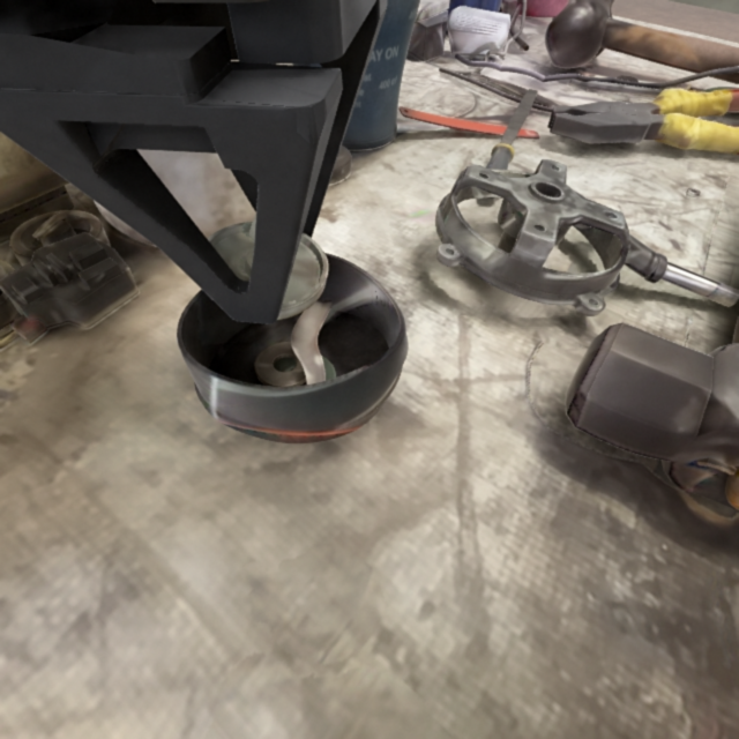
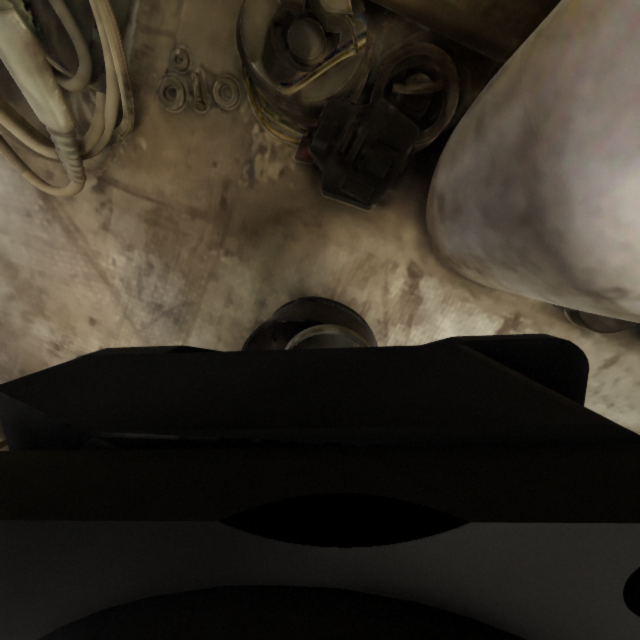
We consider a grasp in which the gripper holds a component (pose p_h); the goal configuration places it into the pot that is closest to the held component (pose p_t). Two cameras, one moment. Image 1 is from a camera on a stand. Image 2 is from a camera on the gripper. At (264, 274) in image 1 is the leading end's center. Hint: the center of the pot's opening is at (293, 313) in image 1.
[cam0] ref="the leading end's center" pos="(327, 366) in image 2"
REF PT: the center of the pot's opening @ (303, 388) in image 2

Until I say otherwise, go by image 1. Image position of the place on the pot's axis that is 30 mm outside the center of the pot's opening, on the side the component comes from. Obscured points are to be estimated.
(285, 237)

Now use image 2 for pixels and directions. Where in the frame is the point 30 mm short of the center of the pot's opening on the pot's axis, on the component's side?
(295, 427)

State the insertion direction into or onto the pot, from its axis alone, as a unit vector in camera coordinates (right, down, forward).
[0.04, -0.24, 0.97]

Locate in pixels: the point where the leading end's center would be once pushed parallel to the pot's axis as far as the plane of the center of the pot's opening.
(327, 362)

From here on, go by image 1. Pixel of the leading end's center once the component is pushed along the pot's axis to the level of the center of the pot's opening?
(266, 285)

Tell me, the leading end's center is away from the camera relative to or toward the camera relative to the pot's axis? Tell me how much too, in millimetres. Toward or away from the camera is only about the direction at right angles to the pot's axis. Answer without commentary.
Away, 16.4 mm

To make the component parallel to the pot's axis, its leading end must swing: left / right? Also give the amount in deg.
Right, 8°

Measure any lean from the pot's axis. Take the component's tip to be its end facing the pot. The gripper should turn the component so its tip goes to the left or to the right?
So the tip goes to the right.

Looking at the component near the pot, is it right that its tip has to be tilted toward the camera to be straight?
Yes

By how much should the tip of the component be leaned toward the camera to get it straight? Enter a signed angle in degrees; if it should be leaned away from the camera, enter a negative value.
5°

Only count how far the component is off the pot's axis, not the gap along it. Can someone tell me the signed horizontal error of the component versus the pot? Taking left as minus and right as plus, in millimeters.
-7.8 mm

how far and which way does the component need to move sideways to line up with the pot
7.8 mm right

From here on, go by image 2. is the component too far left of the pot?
no

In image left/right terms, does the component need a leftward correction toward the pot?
Yes
